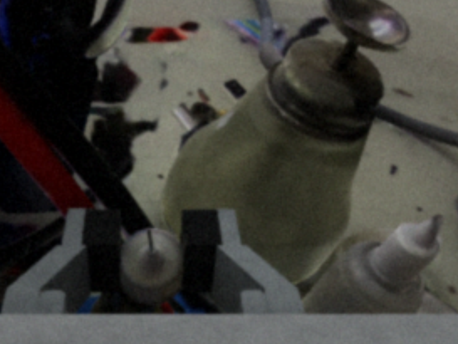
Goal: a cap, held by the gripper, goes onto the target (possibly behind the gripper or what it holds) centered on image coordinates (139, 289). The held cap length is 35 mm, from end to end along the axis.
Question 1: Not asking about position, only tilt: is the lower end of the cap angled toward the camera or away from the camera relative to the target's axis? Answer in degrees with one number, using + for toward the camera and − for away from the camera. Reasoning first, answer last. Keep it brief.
Lower end at [151, 271]
30 mm back along its center line: [152, 235]
If it were straight, that would be at [183, 201]
The difference has a component of 35.5 px toward the camera
At about 2.94 px/mm, that's 35.5 / 2.94 = 12.1 mm
Its tail end leans asin(12.1 / 30) = 24° that way, so its lower end points away from the camera
Final answer: -24

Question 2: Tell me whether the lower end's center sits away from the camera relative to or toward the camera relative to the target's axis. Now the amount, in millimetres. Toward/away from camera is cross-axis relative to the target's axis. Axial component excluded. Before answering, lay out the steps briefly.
Lower end at [151, 271], target at [139, 289]
Gap along the axis ≈ 4.9 mm
Pushed straight on, it lands at [147, 281]
Its miss has a component of 10.6 px away from the camera
Scale that way ≈ 2.72 px/mm
Offset = 10.6 / 2.72 = 3.9 mm
Final answer: Away, 3.9 mm

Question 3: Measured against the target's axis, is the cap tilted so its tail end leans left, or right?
Left
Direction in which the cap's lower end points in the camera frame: [-0.01, 0.30, 0.95]
